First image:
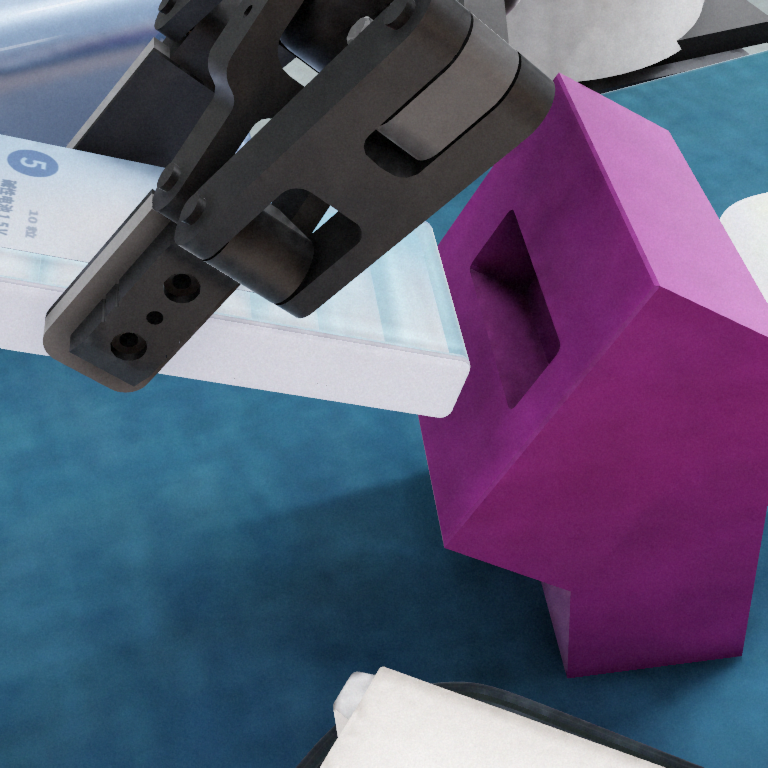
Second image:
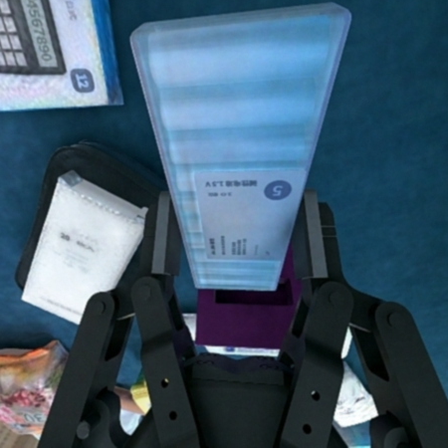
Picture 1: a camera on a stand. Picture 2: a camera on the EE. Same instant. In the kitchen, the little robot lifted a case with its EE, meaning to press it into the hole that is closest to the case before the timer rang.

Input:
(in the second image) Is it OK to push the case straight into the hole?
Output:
No. Swing the case's tail end 13° toward the bottom of the picture, pivoting on its leading end. Shift the case 13.7 mm to the right and 3.4 mm toward the bottom of the picture. Then slide it straight in.
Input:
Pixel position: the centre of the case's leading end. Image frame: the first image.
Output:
(441, 316)
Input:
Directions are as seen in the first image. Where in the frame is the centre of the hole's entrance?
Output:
(511, 303)
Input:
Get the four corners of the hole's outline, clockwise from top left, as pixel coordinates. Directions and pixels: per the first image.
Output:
(512, 206), (562, 348), (510, 413), (468, 266)
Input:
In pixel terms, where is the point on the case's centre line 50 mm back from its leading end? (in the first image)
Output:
(221, 273)
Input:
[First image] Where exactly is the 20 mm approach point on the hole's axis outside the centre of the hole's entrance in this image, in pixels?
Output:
(439, 272)
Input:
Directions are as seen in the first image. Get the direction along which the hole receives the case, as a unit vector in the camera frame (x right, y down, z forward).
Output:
[0.85, 0.34, 0.39]
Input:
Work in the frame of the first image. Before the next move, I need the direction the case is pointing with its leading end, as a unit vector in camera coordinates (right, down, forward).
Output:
[0.94, 0.16, 0.29]
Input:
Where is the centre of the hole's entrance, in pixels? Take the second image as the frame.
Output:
(252, 290)
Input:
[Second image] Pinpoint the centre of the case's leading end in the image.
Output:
(234, 279)
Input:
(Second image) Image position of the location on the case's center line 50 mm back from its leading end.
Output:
(234, 237)
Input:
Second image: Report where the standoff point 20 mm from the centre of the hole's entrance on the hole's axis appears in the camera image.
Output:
(255, 284)
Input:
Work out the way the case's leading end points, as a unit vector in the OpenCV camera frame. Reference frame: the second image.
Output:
[0.10, 0.68, 0.73]
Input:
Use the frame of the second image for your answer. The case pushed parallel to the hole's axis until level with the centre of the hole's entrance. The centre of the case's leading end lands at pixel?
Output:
(234, 286)
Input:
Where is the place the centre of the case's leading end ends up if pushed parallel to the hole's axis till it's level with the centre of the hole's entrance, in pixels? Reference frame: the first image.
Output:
(515, 347)
